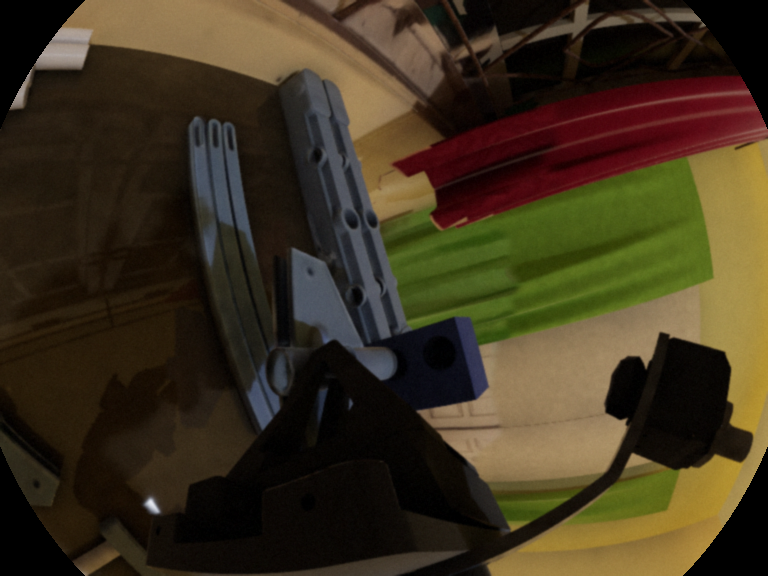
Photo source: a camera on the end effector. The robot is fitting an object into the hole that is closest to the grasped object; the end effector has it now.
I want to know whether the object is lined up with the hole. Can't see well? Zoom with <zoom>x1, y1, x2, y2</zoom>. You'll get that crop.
<zoom>350, 320, 450, 420</zoom>
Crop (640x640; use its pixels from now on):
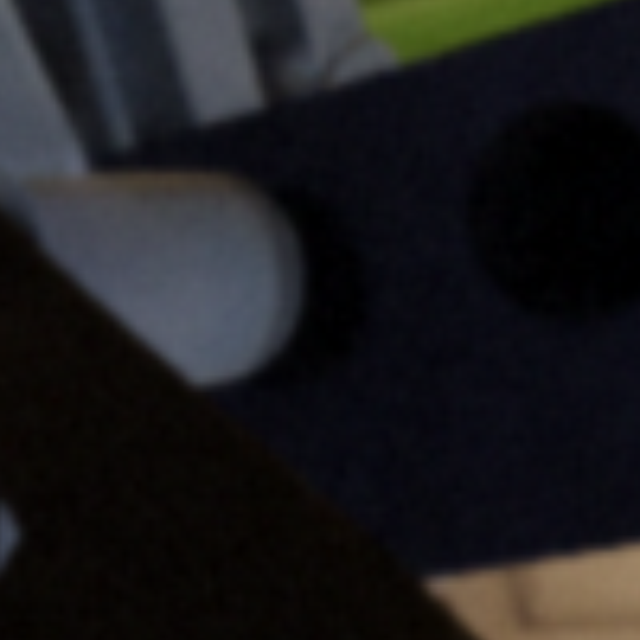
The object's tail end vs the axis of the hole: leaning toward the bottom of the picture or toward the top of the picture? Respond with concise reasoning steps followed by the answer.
Leading end at [213, 276]
20 mm back along its center line: [105, 288]
If it were straight, that would be at [105, 299]
The difference has a component of 10.3 px toward the top of the picture
At about 9.97 px/mm, that's 10.3 / 9.97 = 1.0 mm
Its tail end leans asin(1.0 / 20) = 3° that way, so its leading end points toward the bottom of the picture
=> up
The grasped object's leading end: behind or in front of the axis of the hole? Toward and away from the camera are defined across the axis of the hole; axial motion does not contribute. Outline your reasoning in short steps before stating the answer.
Leading end at [213, 276], hole at [273, 288]
Gap along the axis ≈ 16.2 mm
Pushed straight in, it lands at [288, 259]
Its miss has a component of 21.2 px toward the viewer
Scale that way ≈ 7.36 px/mm
Offset = 21.2 / 7.36 = 2.9 mm
=> in front
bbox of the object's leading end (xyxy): [127, 172, 305, 380]
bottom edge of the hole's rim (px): [297, 388]
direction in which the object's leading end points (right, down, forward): [0.54, 0.15, 0.83]
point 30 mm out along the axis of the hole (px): [124, 324]
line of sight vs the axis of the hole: 32°
